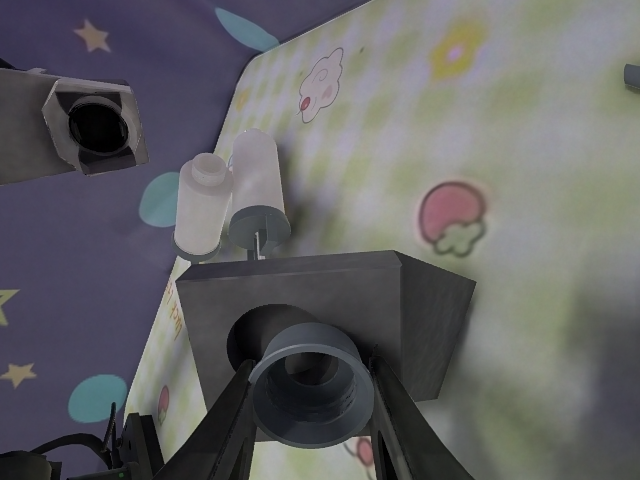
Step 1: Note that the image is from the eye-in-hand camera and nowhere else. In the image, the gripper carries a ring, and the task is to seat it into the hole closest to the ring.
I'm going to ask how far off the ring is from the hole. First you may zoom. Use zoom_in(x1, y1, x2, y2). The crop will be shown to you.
zoom_in(180, 220, 440, 480)
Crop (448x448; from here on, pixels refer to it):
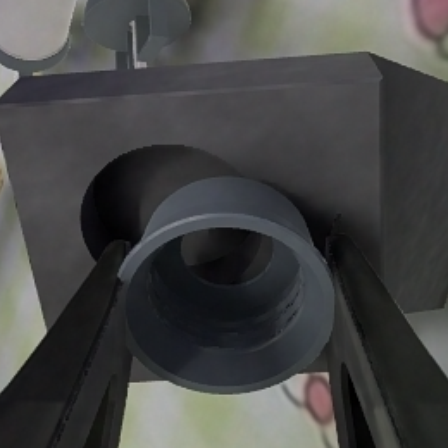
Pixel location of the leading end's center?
(227, 246)
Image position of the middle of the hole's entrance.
(171, 225)
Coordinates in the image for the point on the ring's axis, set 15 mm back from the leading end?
(225, 309)
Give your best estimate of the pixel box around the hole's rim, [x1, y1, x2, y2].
[80, 144, 263, 299]
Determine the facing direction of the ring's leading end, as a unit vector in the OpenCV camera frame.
[0.00, -0.30, 0.95]
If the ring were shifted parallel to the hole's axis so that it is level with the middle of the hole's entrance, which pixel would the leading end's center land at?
(227, 241)
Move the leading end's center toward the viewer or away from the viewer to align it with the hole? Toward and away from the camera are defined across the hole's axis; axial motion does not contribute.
Toward
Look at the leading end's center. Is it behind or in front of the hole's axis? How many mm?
Behind, 2 mm
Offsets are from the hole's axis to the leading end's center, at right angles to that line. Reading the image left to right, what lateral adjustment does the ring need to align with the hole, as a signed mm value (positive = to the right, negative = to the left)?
-11 mm
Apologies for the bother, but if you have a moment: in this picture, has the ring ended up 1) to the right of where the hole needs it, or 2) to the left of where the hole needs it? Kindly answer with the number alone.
1
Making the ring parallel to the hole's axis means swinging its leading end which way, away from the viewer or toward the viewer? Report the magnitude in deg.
0°
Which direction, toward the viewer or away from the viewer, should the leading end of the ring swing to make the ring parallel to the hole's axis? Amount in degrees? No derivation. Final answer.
0°
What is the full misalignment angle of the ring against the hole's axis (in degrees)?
1°
